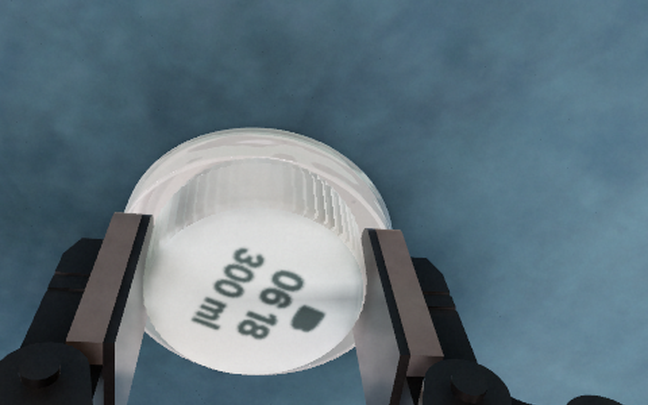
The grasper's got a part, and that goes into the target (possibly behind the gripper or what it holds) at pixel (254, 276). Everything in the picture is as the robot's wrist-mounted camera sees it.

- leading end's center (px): (256, 240)
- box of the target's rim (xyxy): [115, 160, 390, 371]
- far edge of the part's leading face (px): (247, 313)
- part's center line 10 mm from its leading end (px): (256, 272)
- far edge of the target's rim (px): (242, 371)
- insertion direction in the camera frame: [0.00, -0.50, 0.86]
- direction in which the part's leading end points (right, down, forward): [-0.07, -0.49, 0.87]
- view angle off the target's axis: 42°
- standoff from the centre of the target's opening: 2 mm
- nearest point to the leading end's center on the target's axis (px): (253, 283)
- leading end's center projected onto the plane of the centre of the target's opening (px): (257, 232)

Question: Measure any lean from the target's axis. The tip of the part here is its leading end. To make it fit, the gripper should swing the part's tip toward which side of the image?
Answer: Right

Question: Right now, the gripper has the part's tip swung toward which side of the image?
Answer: Left

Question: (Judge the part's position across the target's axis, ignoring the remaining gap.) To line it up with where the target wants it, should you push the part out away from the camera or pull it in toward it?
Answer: Push out
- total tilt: 4°
